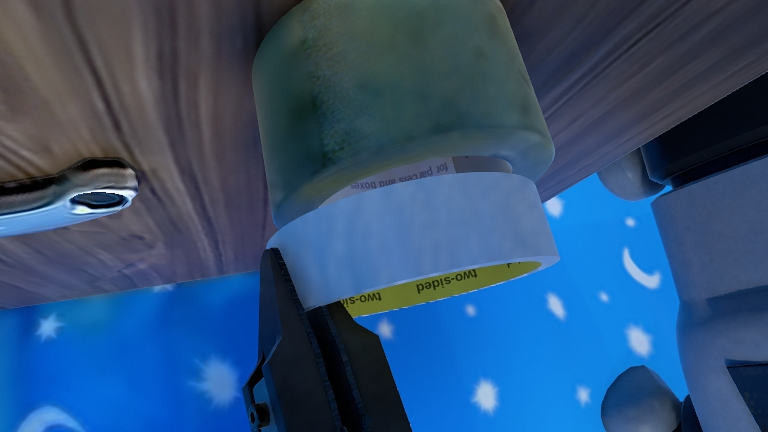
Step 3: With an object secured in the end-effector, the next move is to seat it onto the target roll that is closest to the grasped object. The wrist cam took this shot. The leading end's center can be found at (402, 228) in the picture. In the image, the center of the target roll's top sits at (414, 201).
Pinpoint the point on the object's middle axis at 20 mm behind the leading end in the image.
(415, 283)

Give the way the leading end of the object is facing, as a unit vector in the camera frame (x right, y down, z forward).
[-0.21, -0.94, 0.28]

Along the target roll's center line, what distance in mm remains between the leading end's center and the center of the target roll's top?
15.9 mm

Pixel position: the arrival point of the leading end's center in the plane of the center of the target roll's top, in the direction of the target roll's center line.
(392, 188)

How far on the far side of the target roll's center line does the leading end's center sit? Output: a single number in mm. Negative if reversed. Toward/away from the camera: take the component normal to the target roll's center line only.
-23.1
